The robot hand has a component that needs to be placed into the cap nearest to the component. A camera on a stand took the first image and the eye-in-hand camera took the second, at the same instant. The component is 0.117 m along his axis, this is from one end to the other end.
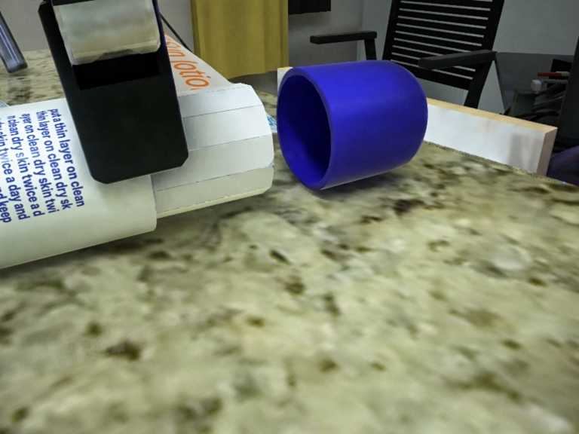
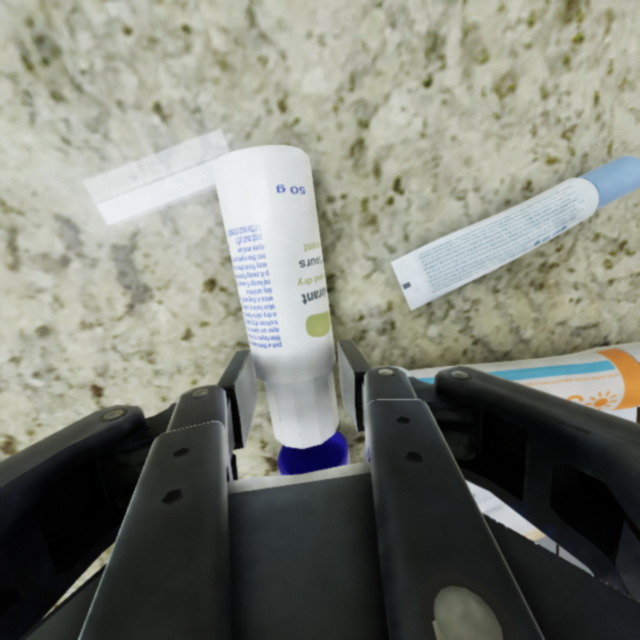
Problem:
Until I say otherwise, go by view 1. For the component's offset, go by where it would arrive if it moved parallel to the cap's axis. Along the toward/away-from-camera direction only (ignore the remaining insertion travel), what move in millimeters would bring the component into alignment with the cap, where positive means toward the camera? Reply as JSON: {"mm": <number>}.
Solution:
{"mm": -0.9}
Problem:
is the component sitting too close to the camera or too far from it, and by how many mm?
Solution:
too close to the camera, 0.9 mm
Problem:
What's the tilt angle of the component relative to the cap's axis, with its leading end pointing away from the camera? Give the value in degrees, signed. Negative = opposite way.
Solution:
-1
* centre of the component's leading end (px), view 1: (251, 139)
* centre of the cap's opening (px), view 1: (302, 130)
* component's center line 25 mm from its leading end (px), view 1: (168, 155)
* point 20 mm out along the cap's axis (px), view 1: (242, 141)
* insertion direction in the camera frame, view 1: [0.89, -0.23, 0.40]
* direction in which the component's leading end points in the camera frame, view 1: [0.89, -0.24, 0.38]
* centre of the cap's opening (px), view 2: (313, 451)
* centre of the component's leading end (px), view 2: (306, 424)
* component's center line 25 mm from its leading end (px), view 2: (298, 379)
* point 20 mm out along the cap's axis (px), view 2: (306, 419)
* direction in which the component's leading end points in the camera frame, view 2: [0.13, 0.95, 0.28]
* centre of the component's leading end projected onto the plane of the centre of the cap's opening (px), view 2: (311, 452)
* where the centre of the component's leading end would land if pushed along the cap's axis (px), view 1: (303, 129)
